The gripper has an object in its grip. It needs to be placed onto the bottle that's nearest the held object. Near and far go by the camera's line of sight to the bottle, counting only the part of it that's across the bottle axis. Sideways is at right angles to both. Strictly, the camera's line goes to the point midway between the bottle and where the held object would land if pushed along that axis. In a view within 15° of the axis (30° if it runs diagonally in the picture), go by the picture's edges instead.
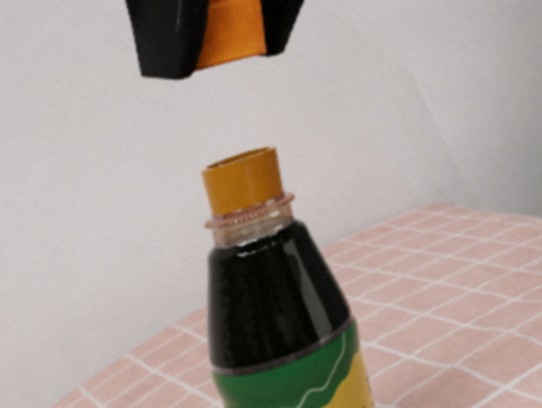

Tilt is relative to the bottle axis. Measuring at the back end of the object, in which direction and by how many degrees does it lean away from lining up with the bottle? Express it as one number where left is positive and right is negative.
-2°
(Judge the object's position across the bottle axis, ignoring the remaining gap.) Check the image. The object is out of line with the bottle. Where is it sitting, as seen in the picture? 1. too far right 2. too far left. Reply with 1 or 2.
2
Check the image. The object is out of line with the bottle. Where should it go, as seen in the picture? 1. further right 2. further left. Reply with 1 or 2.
1
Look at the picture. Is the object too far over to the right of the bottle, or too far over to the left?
left
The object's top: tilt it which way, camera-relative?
Away from the camera.
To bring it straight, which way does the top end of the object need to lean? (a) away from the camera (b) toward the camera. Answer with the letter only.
a
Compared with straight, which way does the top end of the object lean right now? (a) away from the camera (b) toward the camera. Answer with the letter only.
b
